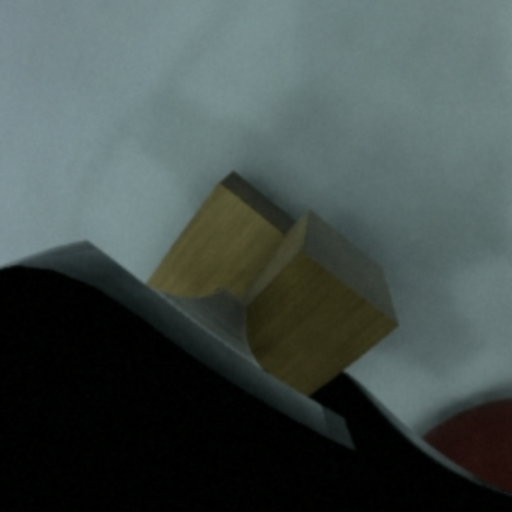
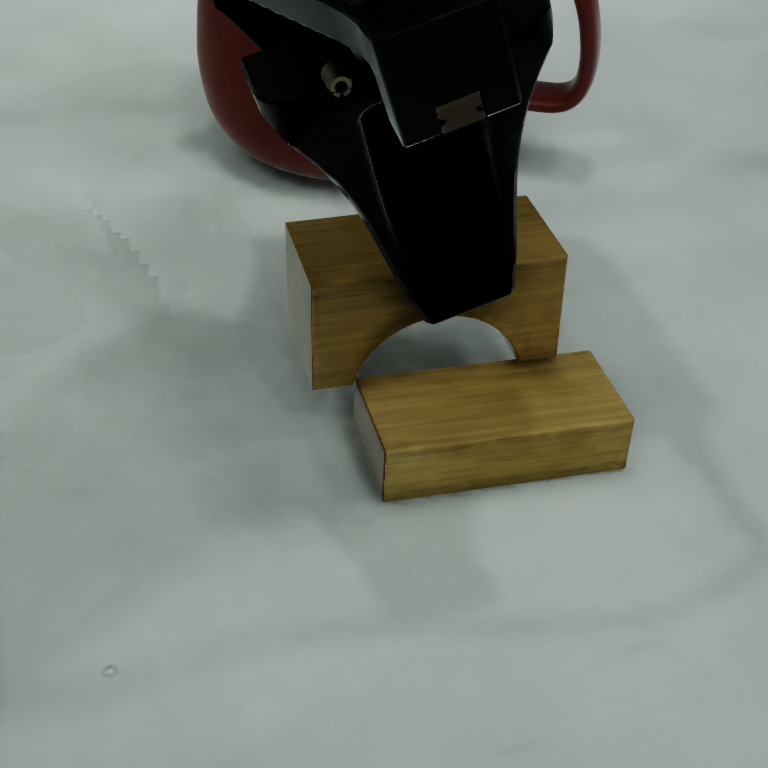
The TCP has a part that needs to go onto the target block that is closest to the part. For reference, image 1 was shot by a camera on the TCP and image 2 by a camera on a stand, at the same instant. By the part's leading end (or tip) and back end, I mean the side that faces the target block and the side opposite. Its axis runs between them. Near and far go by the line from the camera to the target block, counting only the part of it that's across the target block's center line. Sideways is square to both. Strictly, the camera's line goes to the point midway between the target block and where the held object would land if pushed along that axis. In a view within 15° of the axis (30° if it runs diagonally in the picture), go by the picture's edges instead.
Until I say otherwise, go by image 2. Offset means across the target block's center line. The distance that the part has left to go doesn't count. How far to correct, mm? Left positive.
-18 mm
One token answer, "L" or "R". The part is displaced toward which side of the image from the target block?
L
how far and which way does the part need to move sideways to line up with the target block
18 mm right
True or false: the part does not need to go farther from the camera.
True
